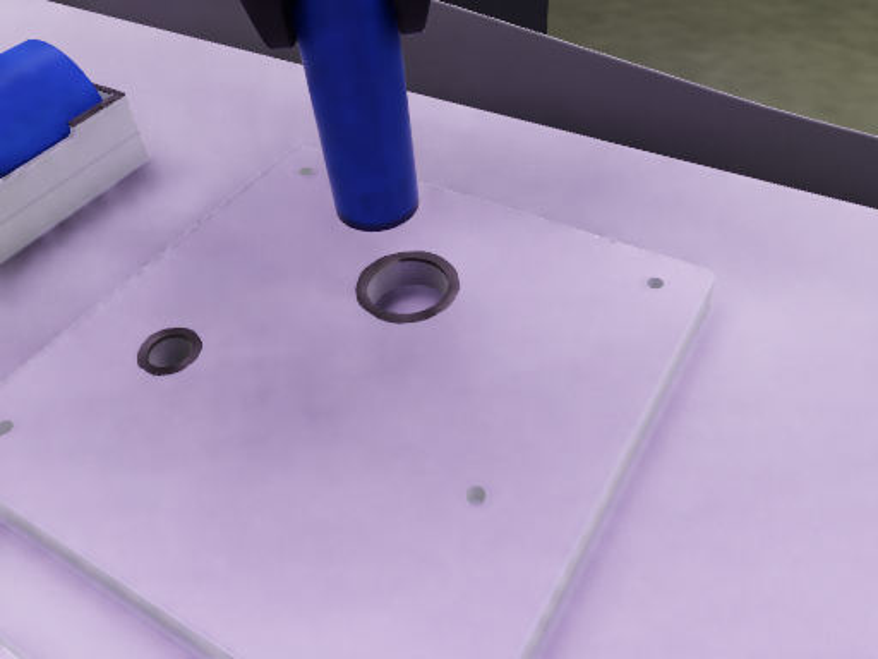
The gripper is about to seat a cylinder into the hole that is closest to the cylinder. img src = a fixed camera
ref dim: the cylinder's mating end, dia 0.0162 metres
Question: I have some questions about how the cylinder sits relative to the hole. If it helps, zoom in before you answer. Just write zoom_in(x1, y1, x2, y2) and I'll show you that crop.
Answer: zoom_in(130, 0, 610, 480)
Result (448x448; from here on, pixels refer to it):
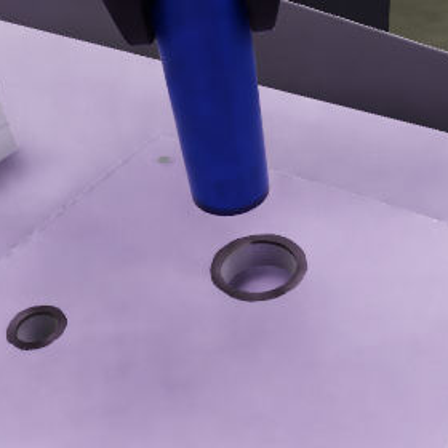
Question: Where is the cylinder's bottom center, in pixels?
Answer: (230, 191)
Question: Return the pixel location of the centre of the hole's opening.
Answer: (258, 265)
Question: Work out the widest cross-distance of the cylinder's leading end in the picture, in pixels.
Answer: 78 px
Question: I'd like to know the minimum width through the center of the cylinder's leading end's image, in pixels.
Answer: 51 px
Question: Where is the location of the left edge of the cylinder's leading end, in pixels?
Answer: (191, 196)
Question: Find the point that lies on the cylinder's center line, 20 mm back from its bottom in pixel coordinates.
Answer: (217, 108)
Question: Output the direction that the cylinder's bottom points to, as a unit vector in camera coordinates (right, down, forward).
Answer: [0.07, 0.64, 0.76]
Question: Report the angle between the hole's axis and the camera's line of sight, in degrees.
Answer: 47.8°
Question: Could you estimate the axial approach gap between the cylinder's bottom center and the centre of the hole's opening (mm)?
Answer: 19.7 mm
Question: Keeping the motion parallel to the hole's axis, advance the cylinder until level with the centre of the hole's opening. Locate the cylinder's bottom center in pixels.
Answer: (241, 262)
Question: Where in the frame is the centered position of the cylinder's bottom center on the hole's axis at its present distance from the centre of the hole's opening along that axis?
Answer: (249, 194)
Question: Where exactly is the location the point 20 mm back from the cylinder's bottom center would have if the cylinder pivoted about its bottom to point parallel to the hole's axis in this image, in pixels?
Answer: (218, 104)
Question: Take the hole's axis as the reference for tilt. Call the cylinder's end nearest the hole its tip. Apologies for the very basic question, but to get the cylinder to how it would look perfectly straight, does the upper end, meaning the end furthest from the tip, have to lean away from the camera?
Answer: Yes
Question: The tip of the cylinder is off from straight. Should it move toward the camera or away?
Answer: toward
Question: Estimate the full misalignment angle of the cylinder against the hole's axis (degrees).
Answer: 4.0°
